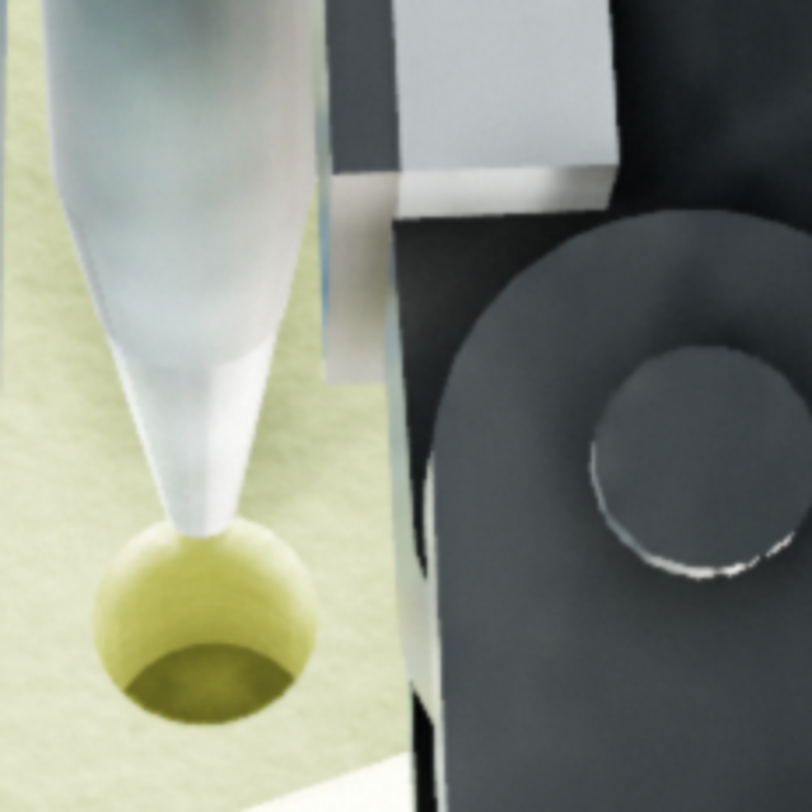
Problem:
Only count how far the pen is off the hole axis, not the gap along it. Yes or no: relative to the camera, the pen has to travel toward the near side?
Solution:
Yes

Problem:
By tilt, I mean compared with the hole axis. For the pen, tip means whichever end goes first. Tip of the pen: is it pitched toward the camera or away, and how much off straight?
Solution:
Toward, 15°

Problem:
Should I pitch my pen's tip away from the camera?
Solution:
Yes.
